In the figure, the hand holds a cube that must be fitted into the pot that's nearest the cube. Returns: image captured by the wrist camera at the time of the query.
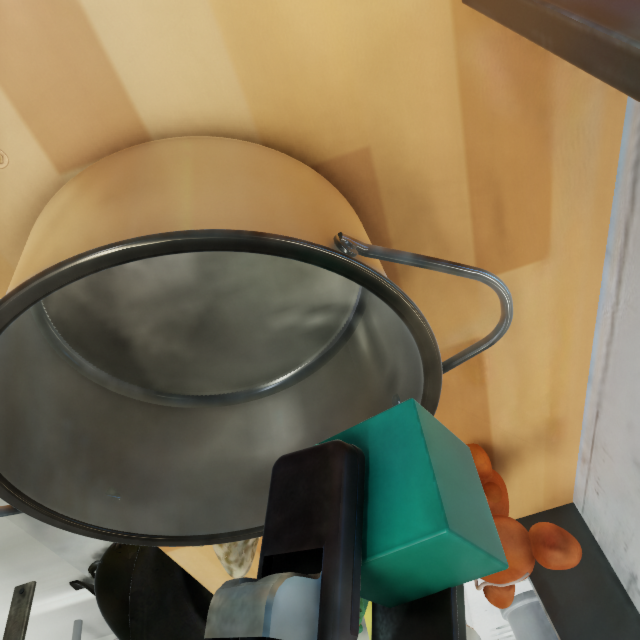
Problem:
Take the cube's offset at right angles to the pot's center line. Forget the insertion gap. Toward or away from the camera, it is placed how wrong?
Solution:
Too much toward the camera
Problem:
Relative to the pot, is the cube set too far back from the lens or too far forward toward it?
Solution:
Too far forward toward the lens, 12.3 mm.
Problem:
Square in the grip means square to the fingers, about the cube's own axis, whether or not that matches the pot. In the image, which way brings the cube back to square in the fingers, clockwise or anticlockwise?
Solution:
anticlockwise
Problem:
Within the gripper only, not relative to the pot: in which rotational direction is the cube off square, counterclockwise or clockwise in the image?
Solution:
Clockwise
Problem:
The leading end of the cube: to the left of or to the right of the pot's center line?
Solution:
Right
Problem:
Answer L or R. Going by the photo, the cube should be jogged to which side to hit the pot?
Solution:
L
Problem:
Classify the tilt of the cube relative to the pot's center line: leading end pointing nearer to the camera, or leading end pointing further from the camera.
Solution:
Nearer
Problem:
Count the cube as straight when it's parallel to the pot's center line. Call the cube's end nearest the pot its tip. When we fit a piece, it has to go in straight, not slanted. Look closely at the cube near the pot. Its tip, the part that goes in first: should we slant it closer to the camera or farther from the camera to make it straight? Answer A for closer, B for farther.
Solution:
B
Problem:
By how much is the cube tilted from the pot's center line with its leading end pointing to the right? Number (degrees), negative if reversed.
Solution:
4.5
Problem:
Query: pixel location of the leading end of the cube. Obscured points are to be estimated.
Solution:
(387, 448)
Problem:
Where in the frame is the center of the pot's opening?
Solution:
(217, 432)
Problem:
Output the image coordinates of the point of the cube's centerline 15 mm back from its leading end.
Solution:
(400, 508)
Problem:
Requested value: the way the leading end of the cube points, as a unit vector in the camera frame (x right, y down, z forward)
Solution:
[-0.11, -0.72, 0.69]
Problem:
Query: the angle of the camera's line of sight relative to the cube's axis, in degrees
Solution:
60.6
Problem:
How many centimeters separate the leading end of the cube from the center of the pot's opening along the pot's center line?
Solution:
2.38 cm
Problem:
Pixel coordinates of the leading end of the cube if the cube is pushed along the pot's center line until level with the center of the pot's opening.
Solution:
(363, 374)
